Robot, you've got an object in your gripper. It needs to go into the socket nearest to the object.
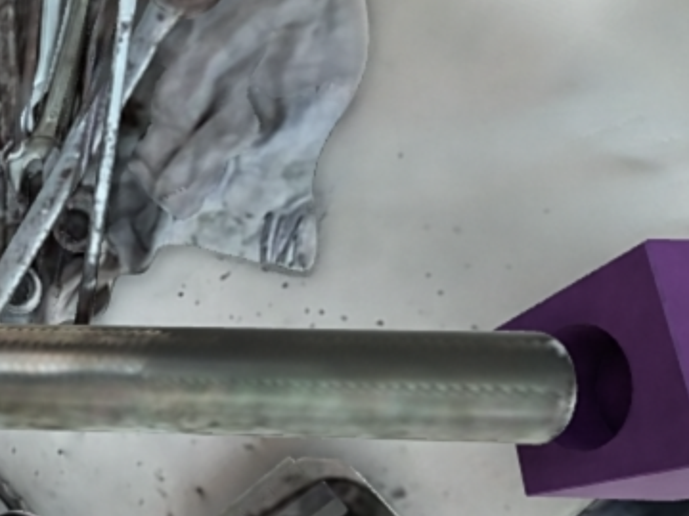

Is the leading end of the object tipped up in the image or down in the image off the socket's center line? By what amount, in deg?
0°
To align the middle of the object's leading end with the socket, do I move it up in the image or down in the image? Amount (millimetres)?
0.4 mm up
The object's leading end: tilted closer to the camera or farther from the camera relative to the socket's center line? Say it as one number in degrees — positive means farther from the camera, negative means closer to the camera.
-2
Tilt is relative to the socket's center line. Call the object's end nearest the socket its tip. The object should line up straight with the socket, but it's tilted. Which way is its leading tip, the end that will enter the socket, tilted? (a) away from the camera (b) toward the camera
b
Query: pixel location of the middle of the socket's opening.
(576, 387)
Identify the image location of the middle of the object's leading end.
(536, 387)
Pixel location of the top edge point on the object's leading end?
(536, 331)
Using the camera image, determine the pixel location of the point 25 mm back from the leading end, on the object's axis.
(430, 385)
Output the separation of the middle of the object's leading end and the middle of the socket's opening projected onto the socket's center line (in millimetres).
11.1
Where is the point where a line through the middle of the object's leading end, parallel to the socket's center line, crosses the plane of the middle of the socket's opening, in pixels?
(582, 388)
